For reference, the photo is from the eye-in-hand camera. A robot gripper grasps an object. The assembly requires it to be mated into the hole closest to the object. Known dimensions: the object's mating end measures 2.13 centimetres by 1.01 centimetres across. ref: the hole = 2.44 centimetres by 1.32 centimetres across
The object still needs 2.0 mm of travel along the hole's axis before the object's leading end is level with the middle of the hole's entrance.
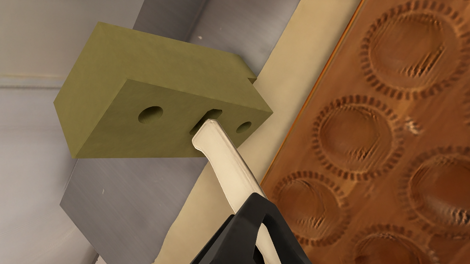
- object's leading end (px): (203, 128)
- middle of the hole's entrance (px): (205, 122)
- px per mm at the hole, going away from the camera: 0.8
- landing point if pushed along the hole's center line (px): (201, 126)
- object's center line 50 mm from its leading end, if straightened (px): (244, 197)
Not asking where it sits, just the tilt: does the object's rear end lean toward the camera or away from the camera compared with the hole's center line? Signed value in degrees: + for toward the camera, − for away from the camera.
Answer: +6
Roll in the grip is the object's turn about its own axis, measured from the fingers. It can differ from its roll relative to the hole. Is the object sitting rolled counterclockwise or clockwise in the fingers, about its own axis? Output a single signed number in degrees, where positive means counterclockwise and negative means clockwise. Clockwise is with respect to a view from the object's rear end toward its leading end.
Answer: +1
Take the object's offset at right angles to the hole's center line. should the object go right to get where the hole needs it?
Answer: yes
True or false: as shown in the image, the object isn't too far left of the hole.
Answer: False
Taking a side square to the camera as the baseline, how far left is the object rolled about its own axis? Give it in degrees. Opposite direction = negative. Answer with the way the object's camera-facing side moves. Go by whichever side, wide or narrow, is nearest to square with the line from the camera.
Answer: +35
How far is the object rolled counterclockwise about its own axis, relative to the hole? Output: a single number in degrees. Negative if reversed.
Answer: +3
